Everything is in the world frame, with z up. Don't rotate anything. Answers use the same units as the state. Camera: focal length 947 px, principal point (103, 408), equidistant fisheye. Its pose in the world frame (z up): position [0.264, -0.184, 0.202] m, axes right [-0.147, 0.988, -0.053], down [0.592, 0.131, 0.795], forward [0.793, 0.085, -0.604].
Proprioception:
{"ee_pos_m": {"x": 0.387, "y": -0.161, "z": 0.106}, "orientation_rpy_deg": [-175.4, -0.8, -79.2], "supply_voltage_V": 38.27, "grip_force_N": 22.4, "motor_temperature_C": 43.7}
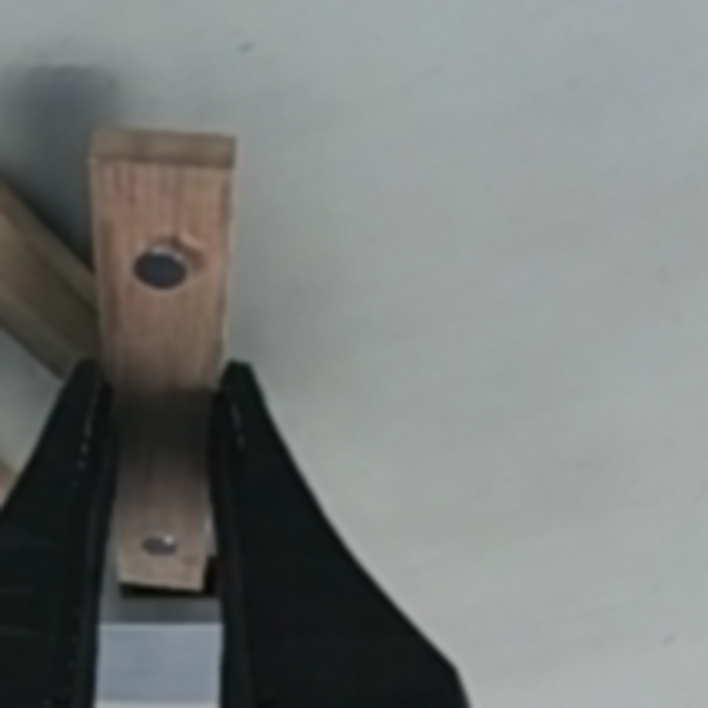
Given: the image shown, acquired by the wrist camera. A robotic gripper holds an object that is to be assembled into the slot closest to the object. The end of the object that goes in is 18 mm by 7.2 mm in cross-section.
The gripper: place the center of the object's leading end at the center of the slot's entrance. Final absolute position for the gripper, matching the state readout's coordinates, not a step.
{"x": 0.393, "y": -0.157, "z": 0.104}
